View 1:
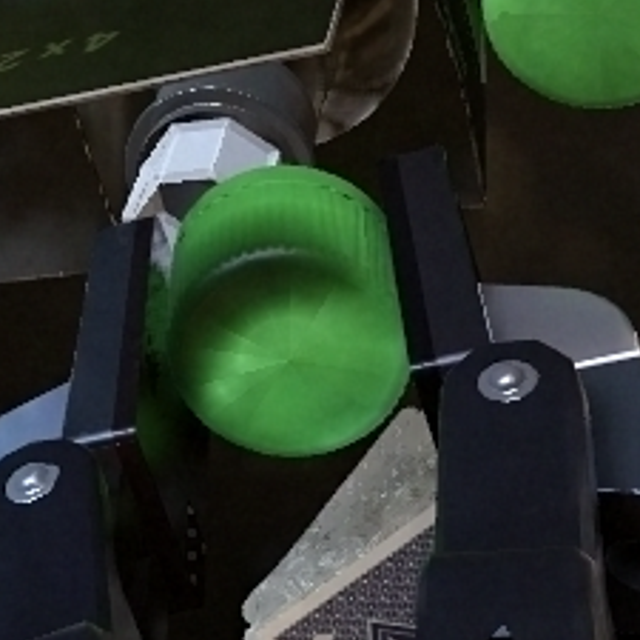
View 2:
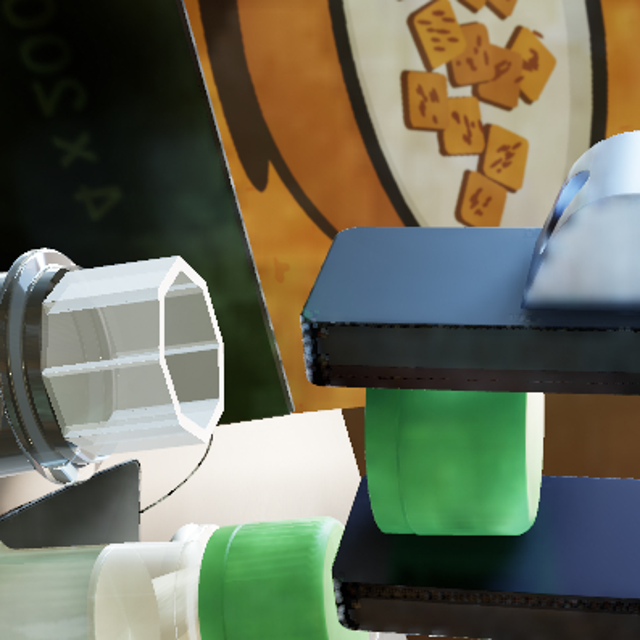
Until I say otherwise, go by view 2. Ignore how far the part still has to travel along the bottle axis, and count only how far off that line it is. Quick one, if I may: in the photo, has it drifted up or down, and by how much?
Down, 10.5 mm

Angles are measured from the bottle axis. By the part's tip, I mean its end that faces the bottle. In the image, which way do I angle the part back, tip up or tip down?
Tip down

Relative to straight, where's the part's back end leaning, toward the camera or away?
It's leaning away from the camera.

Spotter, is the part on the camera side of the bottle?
No

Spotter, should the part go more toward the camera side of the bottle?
Yes
